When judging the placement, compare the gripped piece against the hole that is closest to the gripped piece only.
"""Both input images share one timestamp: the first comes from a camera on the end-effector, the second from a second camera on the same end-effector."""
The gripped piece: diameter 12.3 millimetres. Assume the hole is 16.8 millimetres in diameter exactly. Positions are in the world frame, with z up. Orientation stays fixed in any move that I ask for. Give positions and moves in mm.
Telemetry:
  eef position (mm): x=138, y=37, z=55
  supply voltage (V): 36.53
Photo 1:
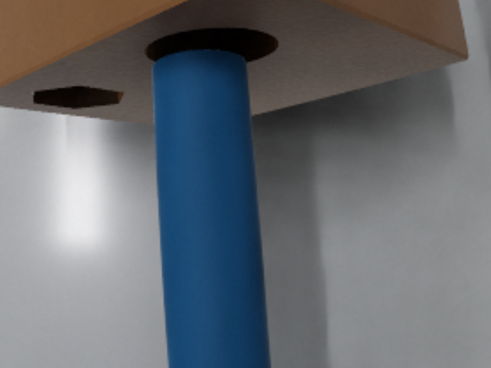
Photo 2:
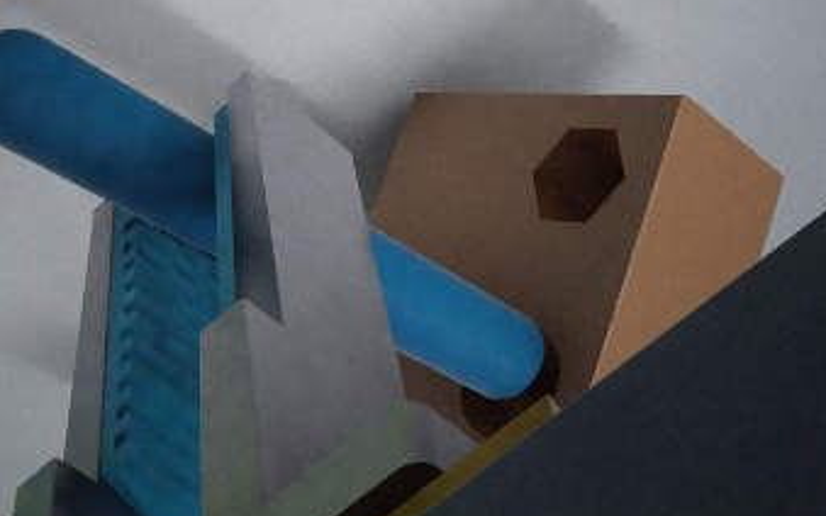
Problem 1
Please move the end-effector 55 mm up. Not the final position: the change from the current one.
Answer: x=0, y=0, z=55
